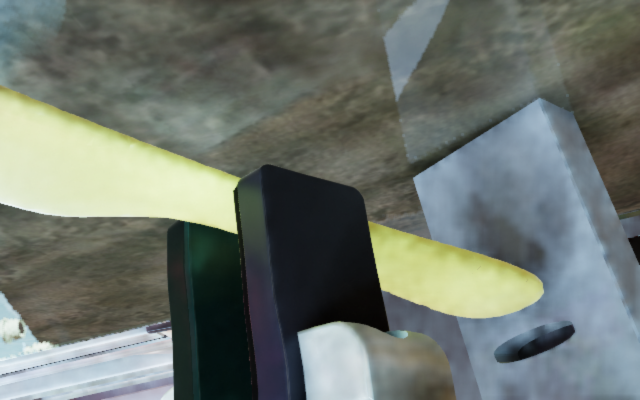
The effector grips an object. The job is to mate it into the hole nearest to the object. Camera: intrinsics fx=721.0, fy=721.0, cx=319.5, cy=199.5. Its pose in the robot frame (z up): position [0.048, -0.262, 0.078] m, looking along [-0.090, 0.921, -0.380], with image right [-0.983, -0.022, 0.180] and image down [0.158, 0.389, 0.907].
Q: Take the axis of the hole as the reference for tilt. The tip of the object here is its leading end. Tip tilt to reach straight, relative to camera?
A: 2° away from the camera.
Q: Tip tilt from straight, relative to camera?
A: 2° toward the camera.
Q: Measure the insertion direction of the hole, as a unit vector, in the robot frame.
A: [-0.74, 0.67, 0.00]
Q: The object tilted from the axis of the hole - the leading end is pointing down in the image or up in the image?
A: Down
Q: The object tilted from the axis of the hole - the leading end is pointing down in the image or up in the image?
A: Down
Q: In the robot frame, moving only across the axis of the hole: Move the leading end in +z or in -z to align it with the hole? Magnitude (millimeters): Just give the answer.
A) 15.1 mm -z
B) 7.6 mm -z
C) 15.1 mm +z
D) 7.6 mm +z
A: D
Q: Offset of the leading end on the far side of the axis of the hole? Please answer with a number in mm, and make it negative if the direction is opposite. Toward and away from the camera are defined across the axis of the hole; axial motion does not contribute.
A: -2.5
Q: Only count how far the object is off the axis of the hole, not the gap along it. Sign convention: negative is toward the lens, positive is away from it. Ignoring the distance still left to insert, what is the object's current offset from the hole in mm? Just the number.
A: -2.5
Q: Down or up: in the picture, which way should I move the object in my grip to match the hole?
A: down
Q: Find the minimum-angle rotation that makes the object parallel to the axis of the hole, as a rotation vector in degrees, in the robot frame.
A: [-5, -5, 1]
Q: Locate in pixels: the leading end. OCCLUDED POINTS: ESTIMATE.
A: (522, 304)
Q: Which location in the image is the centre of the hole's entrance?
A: (532, 342)
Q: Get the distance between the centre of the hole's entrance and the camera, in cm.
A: 18.8 cm
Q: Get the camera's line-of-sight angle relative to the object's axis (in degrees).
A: 33°
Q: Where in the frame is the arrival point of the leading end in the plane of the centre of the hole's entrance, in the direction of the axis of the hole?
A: (542, 306)
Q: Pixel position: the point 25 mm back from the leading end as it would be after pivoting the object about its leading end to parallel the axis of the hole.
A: (460, 299)
